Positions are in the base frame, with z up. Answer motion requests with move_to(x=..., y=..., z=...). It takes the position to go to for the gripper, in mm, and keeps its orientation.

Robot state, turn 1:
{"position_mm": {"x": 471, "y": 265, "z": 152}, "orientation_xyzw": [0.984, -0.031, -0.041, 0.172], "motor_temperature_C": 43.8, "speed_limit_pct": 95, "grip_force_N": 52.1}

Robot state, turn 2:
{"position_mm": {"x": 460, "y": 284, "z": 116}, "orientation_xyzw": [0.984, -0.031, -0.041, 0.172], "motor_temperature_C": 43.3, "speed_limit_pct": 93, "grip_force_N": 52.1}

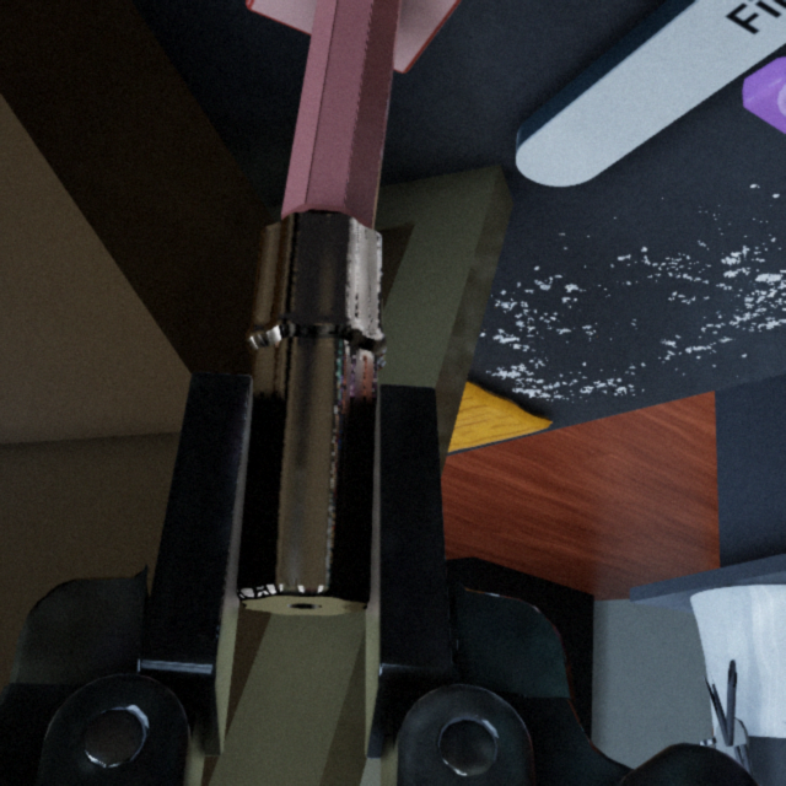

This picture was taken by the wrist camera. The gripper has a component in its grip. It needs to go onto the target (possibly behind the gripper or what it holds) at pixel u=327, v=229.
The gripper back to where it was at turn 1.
move_to(x=471, y=265, z=152)
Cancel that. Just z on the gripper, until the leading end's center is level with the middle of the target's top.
move_to(x=460, y=284, z=111)
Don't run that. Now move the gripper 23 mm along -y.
move_to(x=460, y=261, z=116)
